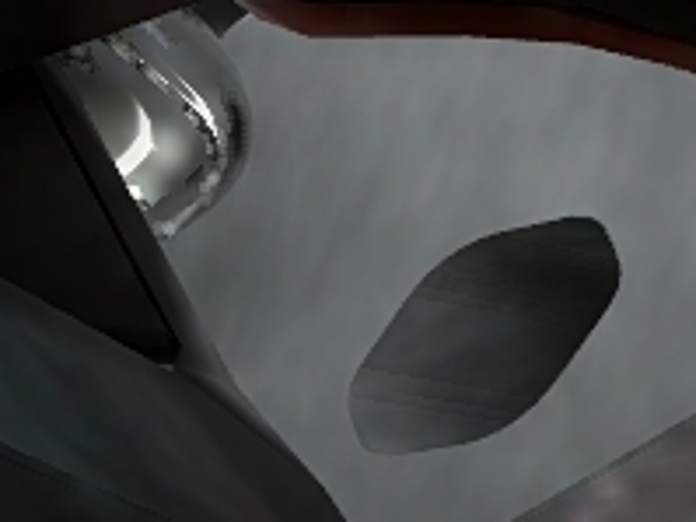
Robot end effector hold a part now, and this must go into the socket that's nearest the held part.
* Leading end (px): [167, 214]
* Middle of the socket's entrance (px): [479, 338]
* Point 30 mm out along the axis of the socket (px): [144, 274]
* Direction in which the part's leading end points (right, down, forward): [0.51, 0.47, 0.72]
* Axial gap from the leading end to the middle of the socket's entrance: 18.0 mm
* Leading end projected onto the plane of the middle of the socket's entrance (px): [358, 255]
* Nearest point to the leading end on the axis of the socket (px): [287, 301]
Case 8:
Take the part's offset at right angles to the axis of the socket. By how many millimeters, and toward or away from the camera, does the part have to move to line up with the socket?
11.3 mm toward the camera.
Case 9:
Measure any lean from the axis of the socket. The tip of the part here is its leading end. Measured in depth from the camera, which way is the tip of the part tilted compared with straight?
Away from the camera
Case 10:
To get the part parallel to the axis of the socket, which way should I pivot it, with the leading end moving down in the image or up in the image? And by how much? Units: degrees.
16° up
